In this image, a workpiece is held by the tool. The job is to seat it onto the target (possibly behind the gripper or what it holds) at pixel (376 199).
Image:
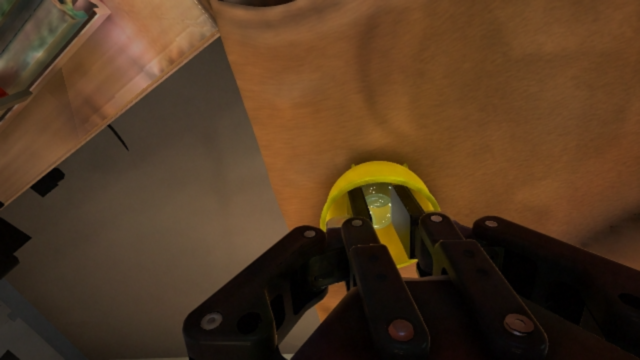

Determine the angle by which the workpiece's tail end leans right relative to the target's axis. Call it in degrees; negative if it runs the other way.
8
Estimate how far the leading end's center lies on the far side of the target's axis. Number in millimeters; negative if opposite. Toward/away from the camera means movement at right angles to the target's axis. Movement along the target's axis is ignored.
3
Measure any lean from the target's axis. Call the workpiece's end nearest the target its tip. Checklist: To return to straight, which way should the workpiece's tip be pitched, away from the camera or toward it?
The tip should be pitched 10° toward the camera.
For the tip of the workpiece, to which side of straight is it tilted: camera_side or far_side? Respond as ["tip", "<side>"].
["tip", "far_side"]
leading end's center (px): (374, 209)
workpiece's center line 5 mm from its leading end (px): (376, 213)
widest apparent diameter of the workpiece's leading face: 37 px
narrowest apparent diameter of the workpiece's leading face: 32 px
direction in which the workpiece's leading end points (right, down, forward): [-0.03, -0.36, 0.93]
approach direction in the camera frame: [0.08, -0.53, 0.84]
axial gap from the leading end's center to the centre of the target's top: 6 mm
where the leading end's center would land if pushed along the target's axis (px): (374, 203)
